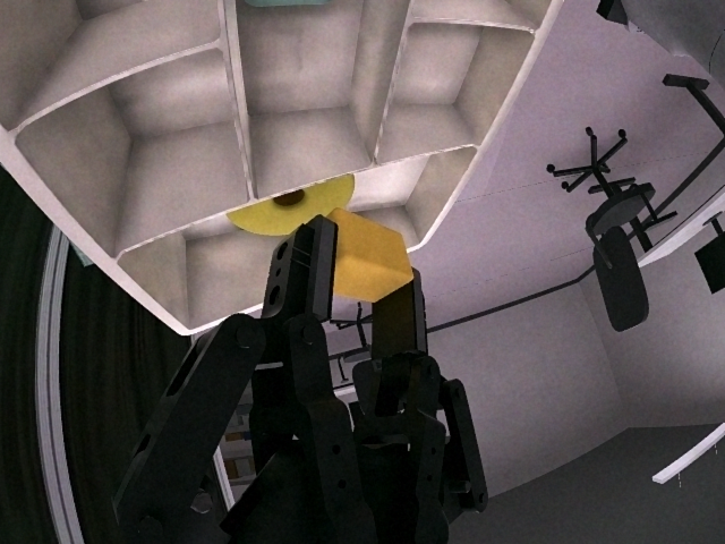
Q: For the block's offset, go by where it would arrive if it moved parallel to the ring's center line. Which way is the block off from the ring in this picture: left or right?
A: right

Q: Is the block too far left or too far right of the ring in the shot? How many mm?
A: Right, 23.3 mm

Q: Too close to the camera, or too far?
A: Too close.

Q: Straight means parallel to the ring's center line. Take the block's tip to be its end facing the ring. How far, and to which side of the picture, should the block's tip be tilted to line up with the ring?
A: 5° to the left

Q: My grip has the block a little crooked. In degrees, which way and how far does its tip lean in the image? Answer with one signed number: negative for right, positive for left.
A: -5°

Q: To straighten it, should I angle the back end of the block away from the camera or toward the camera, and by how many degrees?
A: Away from the camera, 5 degrees
